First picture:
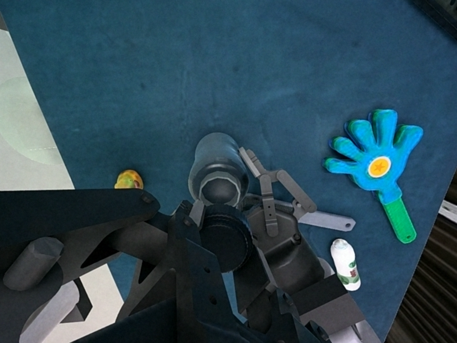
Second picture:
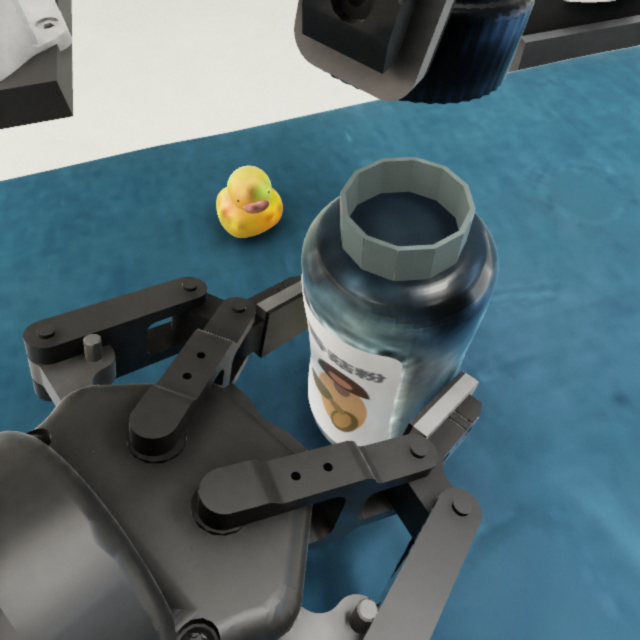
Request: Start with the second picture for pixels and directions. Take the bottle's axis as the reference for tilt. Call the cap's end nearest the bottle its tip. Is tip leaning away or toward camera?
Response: toward

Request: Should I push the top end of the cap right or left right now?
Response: Left

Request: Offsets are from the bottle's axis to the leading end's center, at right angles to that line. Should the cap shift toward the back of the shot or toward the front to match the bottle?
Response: Toward the back

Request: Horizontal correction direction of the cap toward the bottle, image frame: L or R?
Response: R

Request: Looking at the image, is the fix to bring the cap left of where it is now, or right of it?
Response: The fix is to bring it right.

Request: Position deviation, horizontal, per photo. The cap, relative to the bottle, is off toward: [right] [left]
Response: Left
